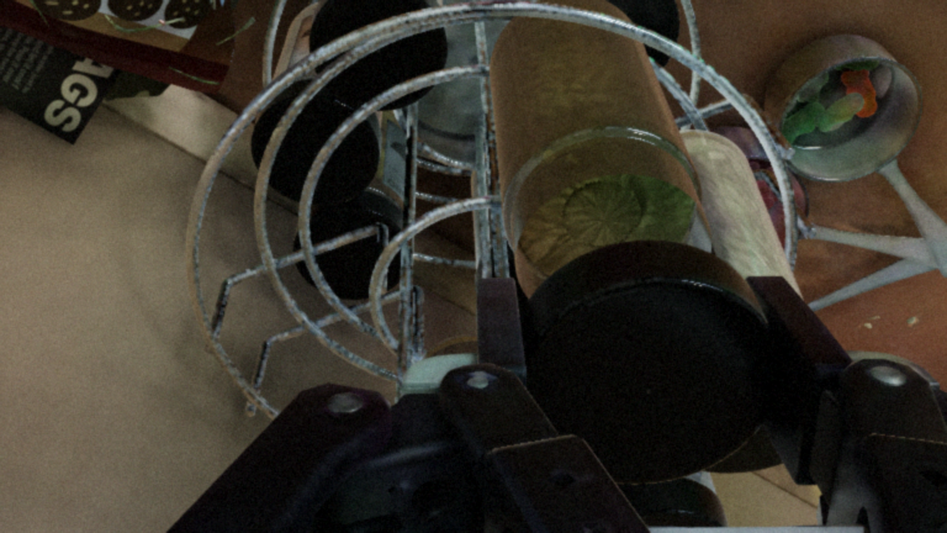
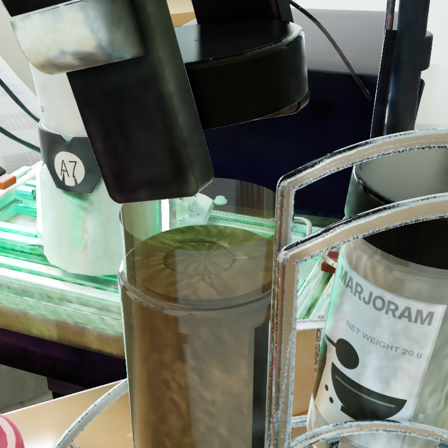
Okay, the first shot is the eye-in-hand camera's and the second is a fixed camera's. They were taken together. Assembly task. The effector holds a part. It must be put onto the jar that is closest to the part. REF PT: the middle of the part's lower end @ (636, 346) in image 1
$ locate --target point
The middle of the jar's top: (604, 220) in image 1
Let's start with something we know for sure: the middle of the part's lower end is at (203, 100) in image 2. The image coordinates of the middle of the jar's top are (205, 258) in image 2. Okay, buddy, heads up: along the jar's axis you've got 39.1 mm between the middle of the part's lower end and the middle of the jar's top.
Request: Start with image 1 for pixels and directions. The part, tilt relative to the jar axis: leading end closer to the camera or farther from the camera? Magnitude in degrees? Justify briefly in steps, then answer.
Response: If it were straight, the part would be seen about 45° from end-on
It's seen about 38° from end-on
Its back end leans 45 - 38 = 7° closer to the camera, so its leading end points farther from the camera
Final answer: 7 deg farther

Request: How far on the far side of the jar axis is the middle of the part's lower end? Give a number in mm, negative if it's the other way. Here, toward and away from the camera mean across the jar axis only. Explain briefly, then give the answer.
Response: Image 1: leading end at (636, 346), jar at (604, 220)
Image 2: leading end at (203, 100), jar at (205, 258)
Let g be the gap along the axis, d the offset away from image 1's camera, and s the offset to the right in image 1
s ≈ 0.0 mm
In image 1 it looks 23.5 mm out along the axis: 0.59 g + 0.8 d = 23.5
In image 2 it looks 34.2 mm out along the axis: 0.88 g - 0.1 d + 0.47 s = 34.2
Solving: g = 38.9 mm, d = 0.7 mm
Final answer: 0.7

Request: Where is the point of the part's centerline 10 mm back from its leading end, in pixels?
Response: (645, 382)

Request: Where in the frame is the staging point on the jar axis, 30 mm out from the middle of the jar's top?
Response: (627, 312)

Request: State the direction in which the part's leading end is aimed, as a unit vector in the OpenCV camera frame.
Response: [0.00, -0.53, 0.85]

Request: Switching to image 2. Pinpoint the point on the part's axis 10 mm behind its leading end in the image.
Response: (197, 52)

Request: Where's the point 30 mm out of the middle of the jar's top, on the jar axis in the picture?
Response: (202, 140)

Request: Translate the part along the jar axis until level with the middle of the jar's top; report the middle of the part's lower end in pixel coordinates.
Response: (206, 258)

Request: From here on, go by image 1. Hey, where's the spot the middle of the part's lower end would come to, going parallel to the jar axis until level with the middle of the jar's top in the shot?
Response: (604, 221)
